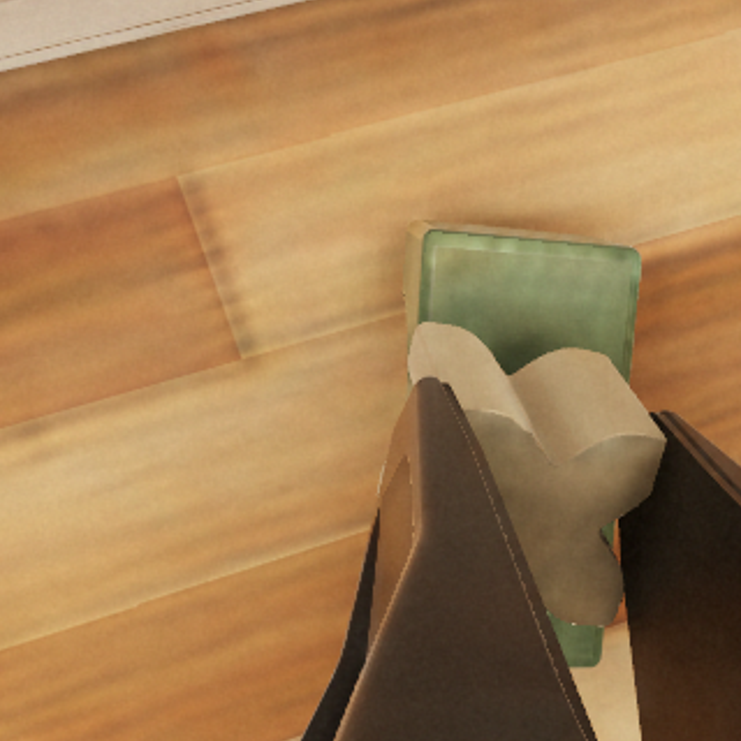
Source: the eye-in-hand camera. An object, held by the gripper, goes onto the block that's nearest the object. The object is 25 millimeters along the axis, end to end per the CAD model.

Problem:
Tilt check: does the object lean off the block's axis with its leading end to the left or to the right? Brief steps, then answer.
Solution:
Leading end at [493, 426]
20 mm back along its center line: [528, 503]
If it were straight, that would be at [520, 466]
The difference has a component of 7.7 px to the right
At about 9.21 px/mm, that's 7.7 / 9.21 = 0.8 mm
Its tail end leans asin(0.8 / 20) = 2° that way, so its leading end points to the left
So: left

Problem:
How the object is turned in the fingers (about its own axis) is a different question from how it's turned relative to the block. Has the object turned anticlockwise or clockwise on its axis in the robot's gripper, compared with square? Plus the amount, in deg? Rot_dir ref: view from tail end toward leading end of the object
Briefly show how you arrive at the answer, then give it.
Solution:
Across its leading end, its midline runs from [394, 411] to [586, 440]
Square in the fingers, that would run from [393, 414] to [586, 438]
So it's rolled about 1° clockwise
So: clockwise, 1°

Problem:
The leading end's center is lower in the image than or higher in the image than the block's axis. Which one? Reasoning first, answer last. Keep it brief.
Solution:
Leading end at [493, 426], block at [519, 464]
Gap along the axis ≈ 15.9 mm
Pushed straight on, it lands at [476, 401]
Its miss has a component of 65.3 px toward the top of the picture
Scale that way ≈ 7.17 px/mm
Offset = 65.3 / 7.17 = 9.1 mm
So: higher

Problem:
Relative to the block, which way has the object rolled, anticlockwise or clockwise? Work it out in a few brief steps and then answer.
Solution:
Across its leading end, its midline runs from [394, 411] to [586, 440]
Matched to the block, that would run from [392, 424] to [588, 429]
So it's rolled about 7° clockwise
So: clockwise

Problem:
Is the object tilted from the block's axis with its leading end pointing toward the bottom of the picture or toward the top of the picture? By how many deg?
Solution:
up, 12°

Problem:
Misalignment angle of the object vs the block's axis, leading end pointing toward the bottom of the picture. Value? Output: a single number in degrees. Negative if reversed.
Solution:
-12

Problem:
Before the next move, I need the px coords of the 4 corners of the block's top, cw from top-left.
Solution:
[424, 229], [645, 250], [602, 671], [395, 673]

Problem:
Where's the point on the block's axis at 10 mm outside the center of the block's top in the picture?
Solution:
[531, 483]

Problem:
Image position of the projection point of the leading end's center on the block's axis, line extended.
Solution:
[539, 495]

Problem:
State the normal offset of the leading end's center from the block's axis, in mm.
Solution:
10.7 mm
